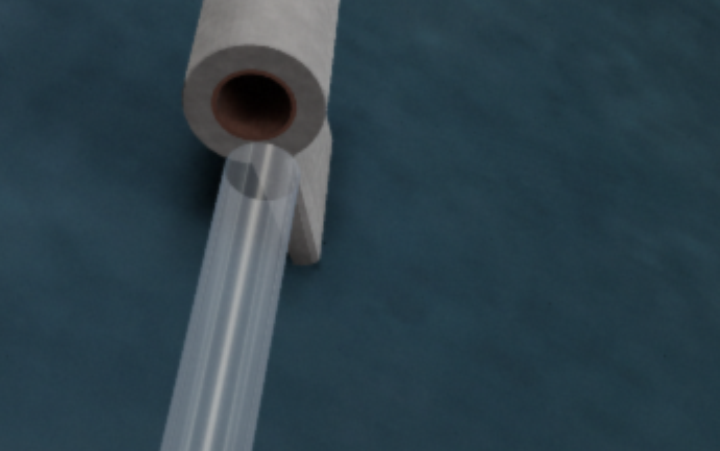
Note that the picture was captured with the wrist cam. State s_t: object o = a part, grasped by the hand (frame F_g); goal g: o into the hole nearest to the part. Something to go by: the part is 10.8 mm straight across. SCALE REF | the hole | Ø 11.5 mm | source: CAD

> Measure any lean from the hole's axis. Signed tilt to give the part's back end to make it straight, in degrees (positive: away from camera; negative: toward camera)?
-5°

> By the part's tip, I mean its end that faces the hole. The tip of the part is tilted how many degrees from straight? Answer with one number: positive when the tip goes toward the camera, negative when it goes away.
+5°

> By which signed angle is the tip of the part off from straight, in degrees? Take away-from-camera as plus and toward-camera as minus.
-5°

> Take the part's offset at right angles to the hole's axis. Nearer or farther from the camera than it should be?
nearer

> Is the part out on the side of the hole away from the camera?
No

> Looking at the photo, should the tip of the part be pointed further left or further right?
It should be pointed further left.

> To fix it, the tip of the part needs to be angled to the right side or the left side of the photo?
It needs to be angled to the left side.

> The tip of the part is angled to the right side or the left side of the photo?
It is angled to the right side.

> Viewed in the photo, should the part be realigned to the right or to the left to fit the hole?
Left

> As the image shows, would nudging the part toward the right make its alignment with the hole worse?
Yes
